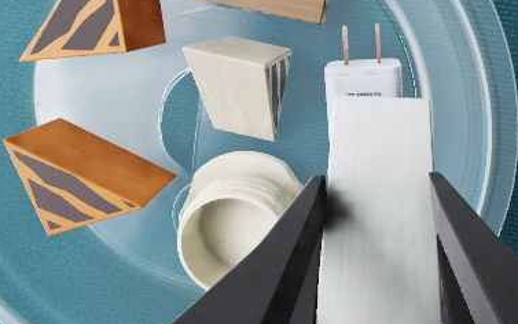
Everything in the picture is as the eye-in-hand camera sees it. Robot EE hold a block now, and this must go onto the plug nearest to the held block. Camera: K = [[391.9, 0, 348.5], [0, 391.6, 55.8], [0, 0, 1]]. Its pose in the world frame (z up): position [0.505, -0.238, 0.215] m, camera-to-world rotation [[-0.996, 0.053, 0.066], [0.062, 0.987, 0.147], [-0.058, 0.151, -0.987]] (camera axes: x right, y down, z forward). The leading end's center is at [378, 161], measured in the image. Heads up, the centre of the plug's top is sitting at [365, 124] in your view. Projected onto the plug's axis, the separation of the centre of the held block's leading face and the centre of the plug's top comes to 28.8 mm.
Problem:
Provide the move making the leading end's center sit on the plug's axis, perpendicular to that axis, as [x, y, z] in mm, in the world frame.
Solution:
[4.4, -2.3, 0.0]
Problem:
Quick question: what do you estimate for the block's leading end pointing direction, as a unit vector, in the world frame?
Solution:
[0.00, -0.07, -1.00]
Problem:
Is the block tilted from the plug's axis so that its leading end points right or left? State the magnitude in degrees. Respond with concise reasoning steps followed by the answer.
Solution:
Leading end at [378, 161]
30 mm back along its center line: [381, 224]
If it were straight, that would be at [381, 216]
The difference has a component of 0.8 px right
At about 4.42 px/mm, that's 0.8 / 4.42 = 0.2 mm
Its back end leans asin(0.2 / 30) = 0° that way
So: 0 degrees
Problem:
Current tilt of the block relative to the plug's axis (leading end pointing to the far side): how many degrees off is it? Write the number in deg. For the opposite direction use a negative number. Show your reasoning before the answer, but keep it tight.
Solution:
If it were straight, the block would be seen about 24° from end-on
It's seen about 28° from end-on
Its back end leans 28 - 24 = 4° to the far side, so its leading end points to the near side
So: -4
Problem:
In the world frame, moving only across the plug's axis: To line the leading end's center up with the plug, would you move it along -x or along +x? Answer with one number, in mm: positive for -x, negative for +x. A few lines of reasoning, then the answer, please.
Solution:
Move right ≈ -4.6 mm, along [-1.00, 0.06, 0.00]
Move to the far side ≈ -2.0 mm, along [0.06, 1.00, 0.00]
x: -4.6 × -1.0 + -2.0 × 0.06 = 4.5 mm
So: -4.5
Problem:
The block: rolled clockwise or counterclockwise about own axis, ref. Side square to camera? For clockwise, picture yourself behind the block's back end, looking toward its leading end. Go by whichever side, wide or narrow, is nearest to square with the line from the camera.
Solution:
Clockwise
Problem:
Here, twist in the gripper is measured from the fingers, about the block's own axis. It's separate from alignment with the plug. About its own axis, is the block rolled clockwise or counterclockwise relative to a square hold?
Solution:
Clockwise
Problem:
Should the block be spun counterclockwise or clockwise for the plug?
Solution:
Counterclockwise
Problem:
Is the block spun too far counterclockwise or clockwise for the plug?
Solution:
Clockwise
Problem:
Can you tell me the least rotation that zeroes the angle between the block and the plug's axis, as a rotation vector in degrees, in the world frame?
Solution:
[4, 0, 0]
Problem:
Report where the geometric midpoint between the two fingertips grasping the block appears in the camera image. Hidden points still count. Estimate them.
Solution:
[376, 191]
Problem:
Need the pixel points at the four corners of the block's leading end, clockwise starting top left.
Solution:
[334, 94], [429, 98], [419, 224], [331, 219]
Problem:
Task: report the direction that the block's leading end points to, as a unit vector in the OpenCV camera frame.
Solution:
[0.05, -0.22, 0.97]
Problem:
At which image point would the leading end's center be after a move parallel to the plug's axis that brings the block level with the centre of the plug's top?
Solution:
[377, 129]
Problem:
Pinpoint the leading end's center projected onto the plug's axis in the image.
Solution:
[363, 154]
